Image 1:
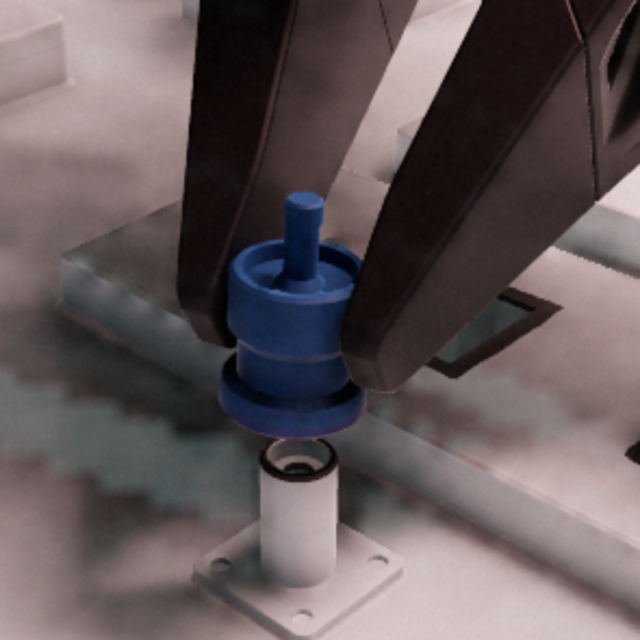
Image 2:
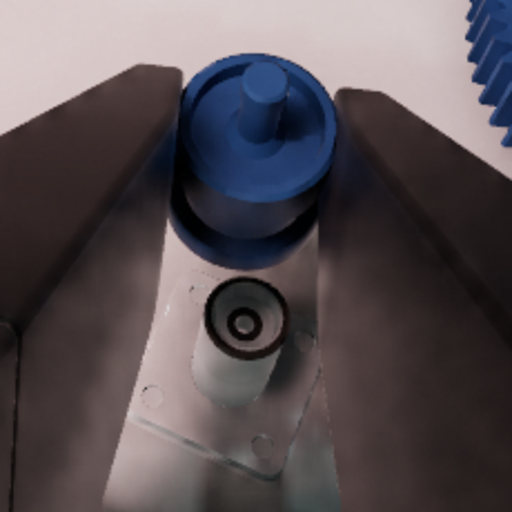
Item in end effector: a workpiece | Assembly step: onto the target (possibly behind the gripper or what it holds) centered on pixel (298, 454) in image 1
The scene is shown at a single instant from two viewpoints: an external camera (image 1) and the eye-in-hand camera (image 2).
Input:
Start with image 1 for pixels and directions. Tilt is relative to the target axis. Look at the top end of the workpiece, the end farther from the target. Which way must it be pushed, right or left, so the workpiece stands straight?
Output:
Left

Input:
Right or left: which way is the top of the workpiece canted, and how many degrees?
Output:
Right, 3 degrees

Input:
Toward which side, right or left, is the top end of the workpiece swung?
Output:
right

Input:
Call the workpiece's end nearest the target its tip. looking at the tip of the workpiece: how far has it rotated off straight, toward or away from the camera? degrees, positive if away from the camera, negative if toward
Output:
-3°

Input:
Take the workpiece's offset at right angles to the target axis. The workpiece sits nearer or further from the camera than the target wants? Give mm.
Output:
Nearer, 7.0 mm.

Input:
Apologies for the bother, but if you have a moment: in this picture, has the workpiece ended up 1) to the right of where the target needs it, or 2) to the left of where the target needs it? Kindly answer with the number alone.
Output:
2

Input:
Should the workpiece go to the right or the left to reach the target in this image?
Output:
The right

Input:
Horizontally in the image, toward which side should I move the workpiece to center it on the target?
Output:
The right.
